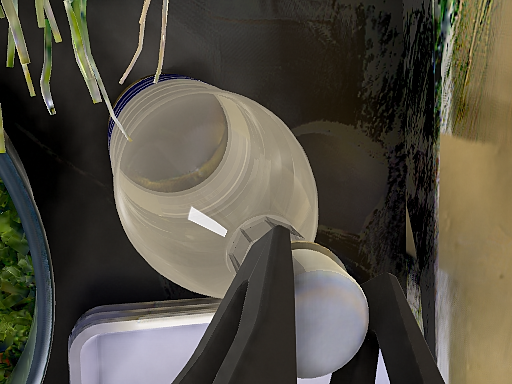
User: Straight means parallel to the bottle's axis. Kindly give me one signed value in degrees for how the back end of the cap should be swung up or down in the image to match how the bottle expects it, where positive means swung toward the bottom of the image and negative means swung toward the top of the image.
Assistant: +3°

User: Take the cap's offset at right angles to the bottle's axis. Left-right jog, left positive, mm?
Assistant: -3.6 mm

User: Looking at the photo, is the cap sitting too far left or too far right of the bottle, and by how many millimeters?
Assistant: Too far left, 3.6 mm

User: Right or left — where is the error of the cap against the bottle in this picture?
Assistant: Left

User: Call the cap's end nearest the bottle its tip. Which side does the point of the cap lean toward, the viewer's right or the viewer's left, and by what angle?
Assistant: The viewer's right, 3°

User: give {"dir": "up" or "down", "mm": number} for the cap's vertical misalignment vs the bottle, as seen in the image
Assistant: {"dir": "up", "mm": 2.1}
